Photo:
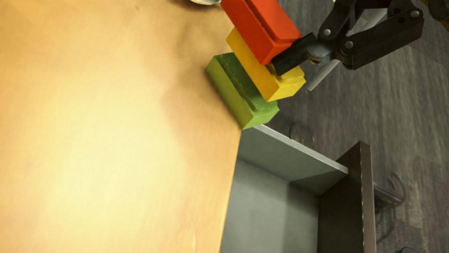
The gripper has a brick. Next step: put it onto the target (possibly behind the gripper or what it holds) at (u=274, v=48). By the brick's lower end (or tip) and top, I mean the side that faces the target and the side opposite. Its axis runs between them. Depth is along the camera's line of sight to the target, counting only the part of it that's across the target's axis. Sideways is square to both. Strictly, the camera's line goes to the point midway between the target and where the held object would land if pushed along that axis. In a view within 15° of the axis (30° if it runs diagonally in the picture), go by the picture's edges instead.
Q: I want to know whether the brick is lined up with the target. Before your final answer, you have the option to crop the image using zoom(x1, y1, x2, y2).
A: zoom(160, 0, 330, 170)
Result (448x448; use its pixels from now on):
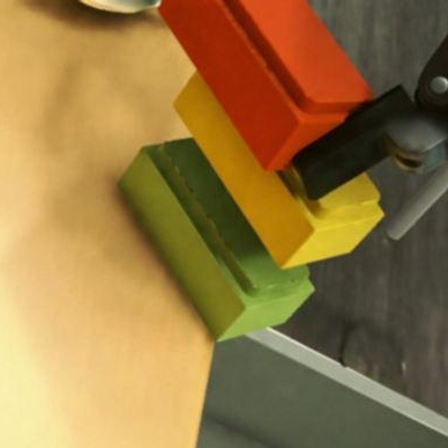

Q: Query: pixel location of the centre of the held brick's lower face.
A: (249, 87)

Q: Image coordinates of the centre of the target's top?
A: (302, 127)

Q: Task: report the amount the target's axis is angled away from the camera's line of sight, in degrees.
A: 57°

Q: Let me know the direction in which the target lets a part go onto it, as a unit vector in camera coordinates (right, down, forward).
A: [-0.47, 0.56, 0.69]

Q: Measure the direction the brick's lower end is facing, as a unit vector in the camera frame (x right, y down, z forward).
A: [-0.45, 0.61, 0.66]

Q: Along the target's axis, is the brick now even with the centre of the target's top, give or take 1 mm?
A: no

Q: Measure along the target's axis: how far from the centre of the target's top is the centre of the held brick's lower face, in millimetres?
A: 5.9 mm

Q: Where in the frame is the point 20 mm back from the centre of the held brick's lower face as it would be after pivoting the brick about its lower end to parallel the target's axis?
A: (286, 38)

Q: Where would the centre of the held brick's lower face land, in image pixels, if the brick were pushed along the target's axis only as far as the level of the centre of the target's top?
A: (239, 101)

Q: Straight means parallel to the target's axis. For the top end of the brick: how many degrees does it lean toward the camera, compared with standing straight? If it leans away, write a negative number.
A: -2°

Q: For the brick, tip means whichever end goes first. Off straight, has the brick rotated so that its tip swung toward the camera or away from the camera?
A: Toward the camera

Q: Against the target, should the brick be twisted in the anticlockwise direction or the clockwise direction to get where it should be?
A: anticlockwise

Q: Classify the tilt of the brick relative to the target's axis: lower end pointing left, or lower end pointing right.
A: right

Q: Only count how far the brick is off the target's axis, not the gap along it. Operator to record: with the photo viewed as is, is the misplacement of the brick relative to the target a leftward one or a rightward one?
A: Leftward

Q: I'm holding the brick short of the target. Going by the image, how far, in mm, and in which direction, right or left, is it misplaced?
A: 19.2 mm, left

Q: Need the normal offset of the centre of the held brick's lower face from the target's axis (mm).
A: 21.5 mm
